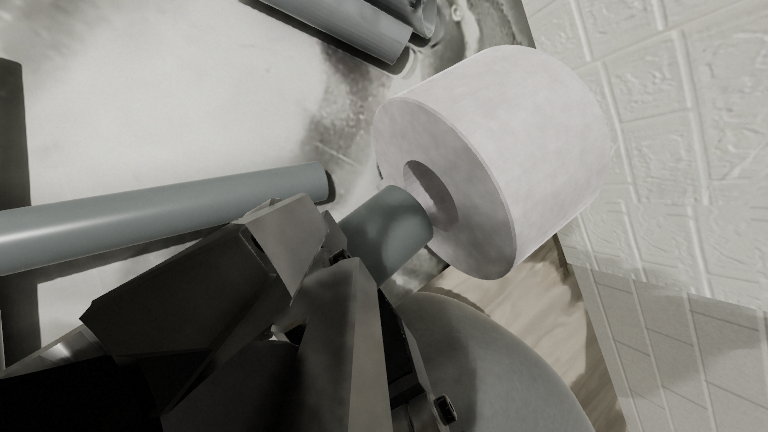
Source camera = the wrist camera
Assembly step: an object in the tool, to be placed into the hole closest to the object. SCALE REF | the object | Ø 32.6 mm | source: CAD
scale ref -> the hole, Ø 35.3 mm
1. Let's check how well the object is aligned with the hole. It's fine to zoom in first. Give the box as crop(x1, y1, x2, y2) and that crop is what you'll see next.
crop(340, 120, 530, 310)
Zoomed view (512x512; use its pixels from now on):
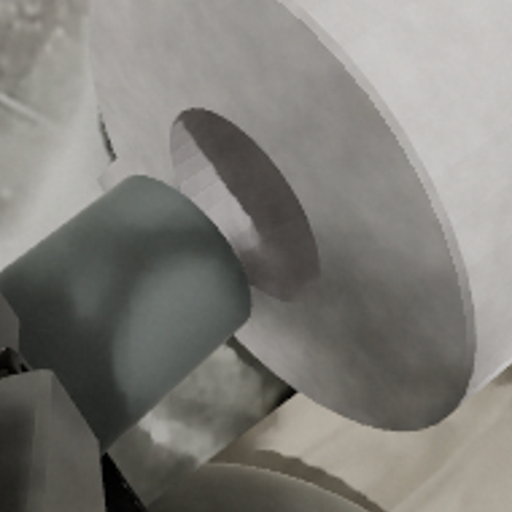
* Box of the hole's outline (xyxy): [170, 108, 319, 303]
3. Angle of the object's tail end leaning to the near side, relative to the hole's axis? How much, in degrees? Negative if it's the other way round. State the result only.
+6
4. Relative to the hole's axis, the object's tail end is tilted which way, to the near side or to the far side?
Near side
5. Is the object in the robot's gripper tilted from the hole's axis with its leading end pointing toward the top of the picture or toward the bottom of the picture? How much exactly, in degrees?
5 deg up
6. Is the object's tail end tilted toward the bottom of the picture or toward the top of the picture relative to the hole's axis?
Down
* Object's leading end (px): (181, 253)
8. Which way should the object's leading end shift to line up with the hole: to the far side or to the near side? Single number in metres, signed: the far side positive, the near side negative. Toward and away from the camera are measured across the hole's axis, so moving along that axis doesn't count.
-0.0144
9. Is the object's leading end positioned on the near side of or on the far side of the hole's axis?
Far side
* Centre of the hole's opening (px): (238, 209)
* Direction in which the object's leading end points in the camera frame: [0.73, -0.58, 0.37]
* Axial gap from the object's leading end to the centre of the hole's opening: 0.0070 m
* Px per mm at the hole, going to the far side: 2.7
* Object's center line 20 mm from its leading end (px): (96, 323)
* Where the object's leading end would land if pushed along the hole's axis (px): (212, 232)
